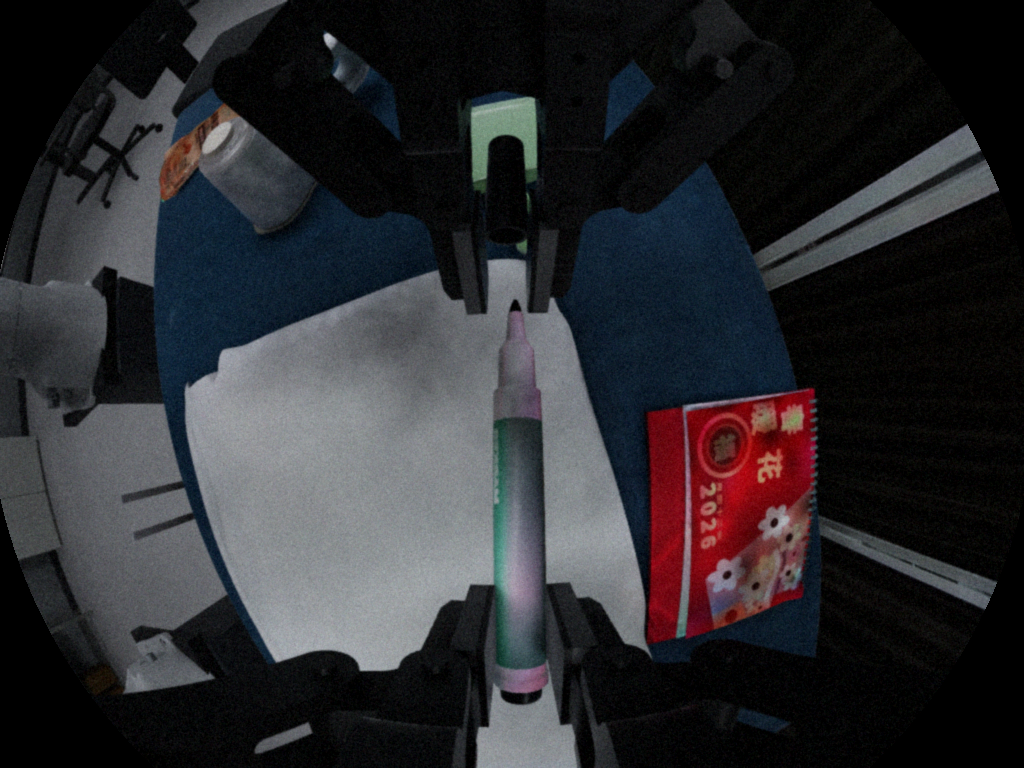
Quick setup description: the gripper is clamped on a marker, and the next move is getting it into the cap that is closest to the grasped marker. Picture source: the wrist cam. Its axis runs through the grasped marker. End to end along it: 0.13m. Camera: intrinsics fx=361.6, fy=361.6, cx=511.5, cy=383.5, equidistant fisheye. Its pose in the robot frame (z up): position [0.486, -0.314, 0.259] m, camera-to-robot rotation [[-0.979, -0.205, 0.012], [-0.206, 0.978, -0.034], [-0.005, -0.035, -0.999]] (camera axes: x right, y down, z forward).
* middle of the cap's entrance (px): (506, 236)
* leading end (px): (515, 300)
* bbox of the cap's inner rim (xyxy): [488, 228, 524, 243]
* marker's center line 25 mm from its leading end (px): (516, 365)
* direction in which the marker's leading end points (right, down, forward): [-0.01, -0.93, 0.35]
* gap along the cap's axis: 22 mm
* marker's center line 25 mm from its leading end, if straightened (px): (516, 371)
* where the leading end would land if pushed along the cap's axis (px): (514, 242)

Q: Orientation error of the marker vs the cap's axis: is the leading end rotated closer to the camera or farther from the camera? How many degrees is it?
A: 18 deg farther

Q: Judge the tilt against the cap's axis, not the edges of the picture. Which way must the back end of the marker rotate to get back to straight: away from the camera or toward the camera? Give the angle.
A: Away from the camera, 18°

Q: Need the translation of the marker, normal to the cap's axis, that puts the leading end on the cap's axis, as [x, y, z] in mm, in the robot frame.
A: [2.8, 0.5, 5.8]

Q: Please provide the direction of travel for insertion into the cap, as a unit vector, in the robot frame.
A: [0.22, -0.98, -0.02]

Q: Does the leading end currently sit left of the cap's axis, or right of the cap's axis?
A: right

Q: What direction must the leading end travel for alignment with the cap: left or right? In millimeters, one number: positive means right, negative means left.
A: -3

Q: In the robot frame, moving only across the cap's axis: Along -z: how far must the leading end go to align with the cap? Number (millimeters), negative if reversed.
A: -6

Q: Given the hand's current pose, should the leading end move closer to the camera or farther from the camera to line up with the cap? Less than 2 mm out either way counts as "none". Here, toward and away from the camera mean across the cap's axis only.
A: closer

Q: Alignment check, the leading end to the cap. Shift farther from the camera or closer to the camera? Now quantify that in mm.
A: 6 mm closer
